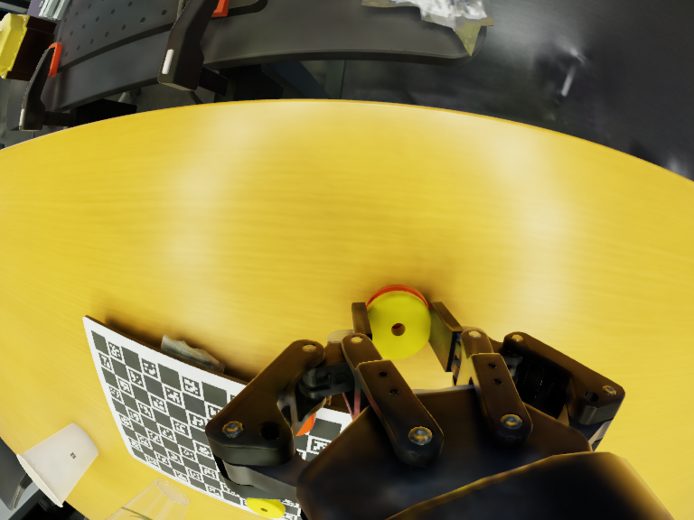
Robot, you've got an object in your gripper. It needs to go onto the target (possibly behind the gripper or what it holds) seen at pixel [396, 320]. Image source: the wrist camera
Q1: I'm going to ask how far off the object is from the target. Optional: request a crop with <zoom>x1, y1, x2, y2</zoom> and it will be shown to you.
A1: <zoom>330, 250, 470, 390</zoom>
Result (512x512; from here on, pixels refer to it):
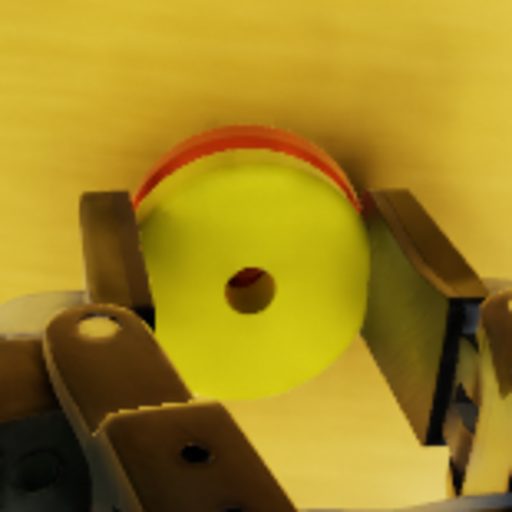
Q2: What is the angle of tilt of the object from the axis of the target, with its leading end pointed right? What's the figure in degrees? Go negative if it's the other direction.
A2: -10
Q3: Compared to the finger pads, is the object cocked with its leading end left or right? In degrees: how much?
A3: 1° right
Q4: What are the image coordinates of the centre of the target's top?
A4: (244, 257)
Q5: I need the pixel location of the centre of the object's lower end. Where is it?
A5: (240, 265)
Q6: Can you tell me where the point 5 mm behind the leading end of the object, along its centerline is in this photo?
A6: (245, 279)
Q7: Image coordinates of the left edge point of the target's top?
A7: (121, 257)
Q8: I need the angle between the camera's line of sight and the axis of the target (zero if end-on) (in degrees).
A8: 24
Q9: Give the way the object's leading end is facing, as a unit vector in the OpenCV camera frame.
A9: [-0.02, -0.22, 0.98]
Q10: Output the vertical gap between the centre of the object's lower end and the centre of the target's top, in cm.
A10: 0.3
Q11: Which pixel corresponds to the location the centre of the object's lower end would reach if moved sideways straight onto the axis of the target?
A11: (244, 266)
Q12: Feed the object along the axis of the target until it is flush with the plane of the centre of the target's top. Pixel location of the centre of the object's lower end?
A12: (240, 256)
